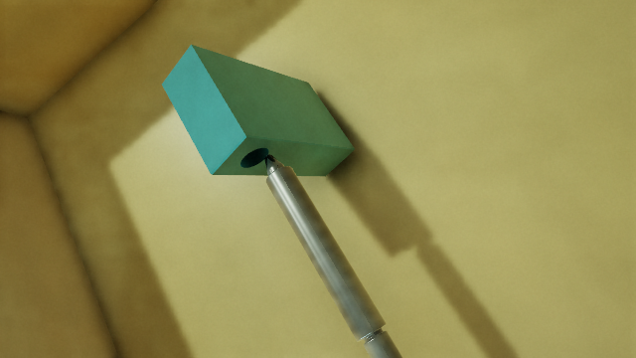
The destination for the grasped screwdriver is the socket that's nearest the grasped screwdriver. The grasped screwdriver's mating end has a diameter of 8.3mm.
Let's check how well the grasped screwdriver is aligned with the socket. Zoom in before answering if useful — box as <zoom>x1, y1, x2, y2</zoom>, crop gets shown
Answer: <zoom>220, 130, 350, 260</zoom>
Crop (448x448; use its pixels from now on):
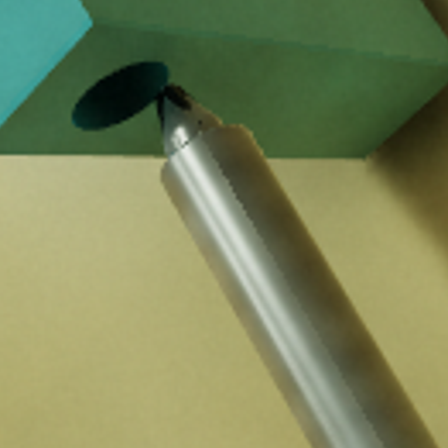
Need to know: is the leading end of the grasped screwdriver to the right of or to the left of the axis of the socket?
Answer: Right
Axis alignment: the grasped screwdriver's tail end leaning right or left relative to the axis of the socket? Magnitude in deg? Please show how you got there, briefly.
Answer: Leading end at (164,87)
30 mm back along its center line: (345,394)
If it were straight, that would be at (350,394)
The difference has a component of 4.1 px left
At about 13.2 px/mm, that's 4.1 / 13.2 = 0.3 mm
Its tail end leans asin(0.3 / 30) = 1° that way, so its leading end points right
=> Left, 1 degree
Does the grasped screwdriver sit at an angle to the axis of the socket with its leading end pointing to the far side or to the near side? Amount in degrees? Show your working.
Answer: Leading end at (164,87)
30 mm back along its center line: (345,394)
If it were straight, that would be at (350,394)
The difference has a component of 2.0 px to the near side
At about 2.84 px/mm, that's 2.0 / 2.84 = 0.7 mm
Its tail end leans asin(0.7 / 30) = 1° that way, so its leading end points to the far side
=> Far side, 1 degree
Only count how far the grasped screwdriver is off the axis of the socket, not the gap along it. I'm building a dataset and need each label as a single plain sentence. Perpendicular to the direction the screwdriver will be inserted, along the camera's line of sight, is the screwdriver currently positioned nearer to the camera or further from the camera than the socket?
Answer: It is positioned nearer to the camera.
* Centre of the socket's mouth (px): (121,96)
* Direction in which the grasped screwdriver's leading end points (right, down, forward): [-0.50, -0.79, 0.36]
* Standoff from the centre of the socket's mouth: 2.4 mm
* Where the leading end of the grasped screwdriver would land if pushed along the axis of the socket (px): (150,65)
